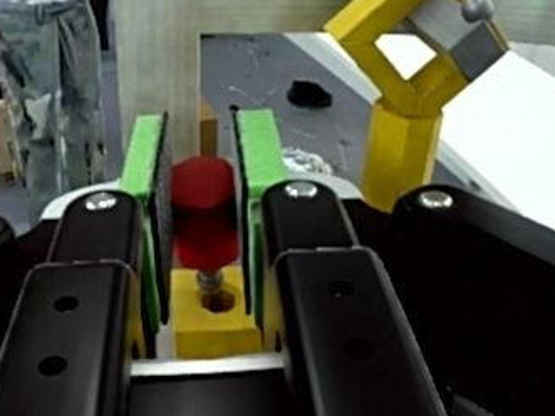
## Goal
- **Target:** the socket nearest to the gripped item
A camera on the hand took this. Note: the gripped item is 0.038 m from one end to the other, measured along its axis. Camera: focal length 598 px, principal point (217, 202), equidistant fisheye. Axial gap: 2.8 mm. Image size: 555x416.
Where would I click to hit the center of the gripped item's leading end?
(211, 289)

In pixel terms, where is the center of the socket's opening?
(218, 296)

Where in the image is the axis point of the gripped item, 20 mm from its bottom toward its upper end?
(206, 237)

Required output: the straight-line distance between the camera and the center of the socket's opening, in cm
15.5 cm

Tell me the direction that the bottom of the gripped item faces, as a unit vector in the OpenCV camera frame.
[0.05, 0.71, 0.71]

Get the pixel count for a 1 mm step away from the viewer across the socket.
2.6

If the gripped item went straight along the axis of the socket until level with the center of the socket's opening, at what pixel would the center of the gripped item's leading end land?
(210, 297)

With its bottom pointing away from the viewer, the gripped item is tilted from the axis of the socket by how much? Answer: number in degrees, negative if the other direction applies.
11

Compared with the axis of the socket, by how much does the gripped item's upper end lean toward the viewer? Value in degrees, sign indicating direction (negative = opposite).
11

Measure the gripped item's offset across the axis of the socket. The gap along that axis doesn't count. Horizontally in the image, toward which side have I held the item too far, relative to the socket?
The left.

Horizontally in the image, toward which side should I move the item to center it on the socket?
The right.

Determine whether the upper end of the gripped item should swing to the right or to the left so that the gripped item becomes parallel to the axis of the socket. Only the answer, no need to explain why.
right

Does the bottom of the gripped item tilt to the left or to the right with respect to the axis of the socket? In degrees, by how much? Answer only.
right, 3°

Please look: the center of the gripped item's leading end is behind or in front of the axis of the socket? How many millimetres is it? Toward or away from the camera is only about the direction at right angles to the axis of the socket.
in front, 0.4 mm
